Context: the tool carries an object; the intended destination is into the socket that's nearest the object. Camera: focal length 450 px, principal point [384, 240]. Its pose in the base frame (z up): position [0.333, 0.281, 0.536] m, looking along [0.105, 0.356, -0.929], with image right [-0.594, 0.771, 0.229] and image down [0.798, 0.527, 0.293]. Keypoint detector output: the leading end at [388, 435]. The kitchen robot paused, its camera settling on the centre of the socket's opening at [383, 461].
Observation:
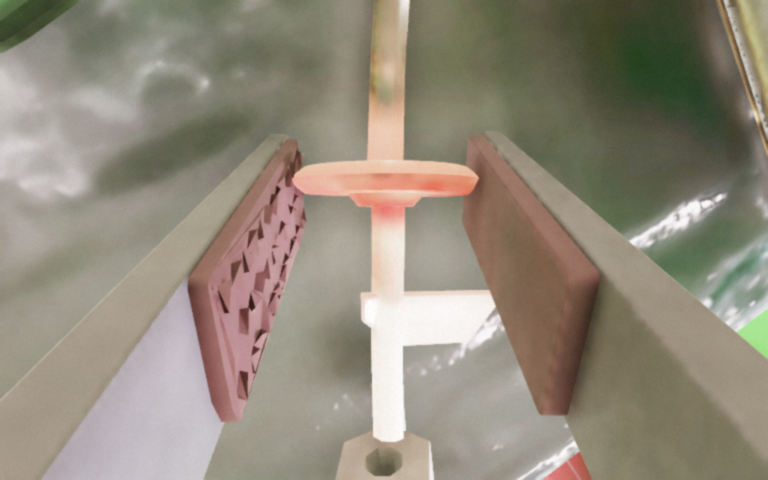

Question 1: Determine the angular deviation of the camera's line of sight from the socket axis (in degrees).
45 degrees
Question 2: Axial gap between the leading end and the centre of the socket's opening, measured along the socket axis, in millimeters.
6.9 mm
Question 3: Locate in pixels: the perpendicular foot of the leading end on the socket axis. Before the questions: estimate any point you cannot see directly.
[380, 436]
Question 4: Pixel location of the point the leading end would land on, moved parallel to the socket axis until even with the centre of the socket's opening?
[391, 460]
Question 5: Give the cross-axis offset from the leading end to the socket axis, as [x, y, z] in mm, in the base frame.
[1.2, -1.2, -0.3]
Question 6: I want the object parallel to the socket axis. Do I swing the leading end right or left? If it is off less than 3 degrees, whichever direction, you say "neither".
Right
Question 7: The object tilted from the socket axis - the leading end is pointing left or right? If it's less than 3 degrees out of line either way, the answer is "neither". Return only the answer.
Left
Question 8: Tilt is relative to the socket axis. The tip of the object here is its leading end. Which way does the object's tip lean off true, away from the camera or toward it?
Toward
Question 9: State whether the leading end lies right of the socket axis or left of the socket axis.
Right
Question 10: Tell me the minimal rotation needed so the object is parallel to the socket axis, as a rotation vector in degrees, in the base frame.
[-9, 10, 10]
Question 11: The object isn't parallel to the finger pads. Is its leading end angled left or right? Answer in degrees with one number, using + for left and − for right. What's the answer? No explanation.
1
